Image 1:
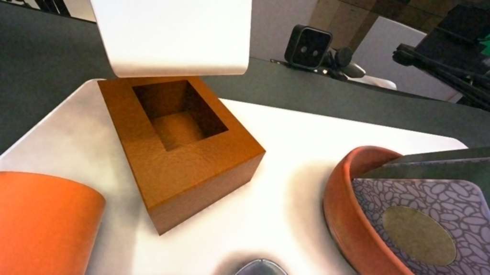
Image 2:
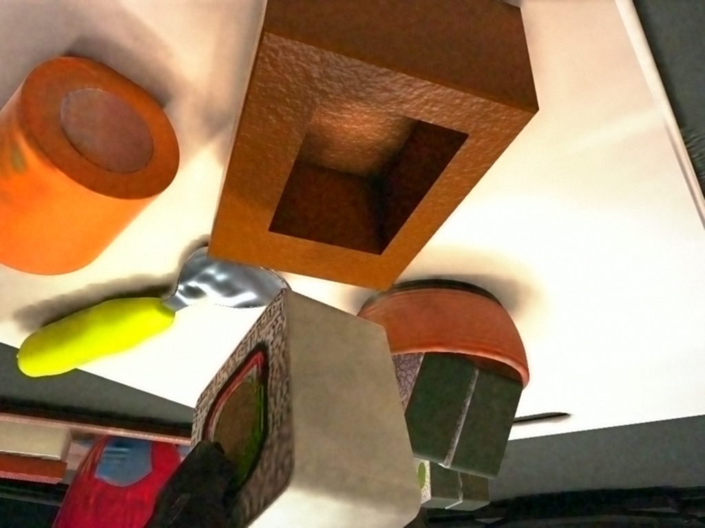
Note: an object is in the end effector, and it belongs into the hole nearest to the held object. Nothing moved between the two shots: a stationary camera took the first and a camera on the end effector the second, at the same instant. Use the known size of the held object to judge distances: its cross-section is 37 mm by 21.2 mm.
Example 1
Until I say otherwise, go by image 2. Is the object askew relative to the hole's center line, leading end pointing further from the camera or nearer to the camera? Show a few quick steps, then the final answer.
If it were straight, the object would be seen about 69° from end-on
It's seen about 49° from end-on
Its back end leans 69 - 49 = 20° nearer to the camera, so its leading end points further from the camera
Answer: further

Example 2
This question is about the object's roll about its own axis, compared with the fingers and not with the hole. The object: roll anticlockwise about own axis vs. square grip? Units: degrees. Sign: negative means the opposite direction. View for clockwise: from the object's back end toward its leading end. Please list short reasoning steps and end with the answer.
Across its leading end, its midline runs from [236, 345] to [331, 376]
Square in the fingers, that would run from [235, 346] to [331, 376]
So it's rolled about 1° clockwise
Answer: -1

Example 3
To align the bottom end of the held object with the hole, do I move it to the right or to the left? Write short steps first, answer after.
Leading end at [285, 361], hole at [356, 188]
Gap along the axis ≈ 30.4 mm
Pushed straight in, it lands at [298, 233]
Its miss has a component of 54.6 px to the left
Scale that way ≈ 4.76 px/mm
Offset = 54.6 / 4.76 = 11.5 mm
Answer: right

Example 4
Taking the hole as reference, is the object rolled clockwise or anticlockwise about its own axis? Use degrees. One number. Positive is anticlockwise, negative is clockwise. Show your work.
Across its leading end, its midline runs from [236, 345] to [331, 376]
Matched to the hole, that would run from [231, 355] to [337, 368]
So it's rolled about 16° clockwise
Answer: -16

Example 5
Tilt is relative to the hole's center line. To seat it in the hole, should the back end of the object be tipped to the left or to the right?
left

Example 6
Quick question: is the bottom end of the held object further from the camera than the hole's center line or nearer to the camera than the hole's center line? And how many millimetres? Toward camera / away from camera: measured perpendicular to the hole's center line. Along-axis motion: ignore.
further, 17.3 mm
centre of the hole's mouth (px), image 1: [179, 107]
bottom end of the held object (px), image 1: [179, 65]
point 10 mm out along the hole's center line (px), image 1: [178, 88]
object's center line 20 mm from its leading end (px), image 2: [289, 452]
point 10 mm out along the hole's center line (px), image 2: [355, 230]
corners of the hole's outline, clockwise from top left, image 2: [321, 92], [470, 134], [380, 255], [267, 231]
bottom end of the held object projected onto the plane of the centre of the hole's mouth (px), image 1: [182, 142]
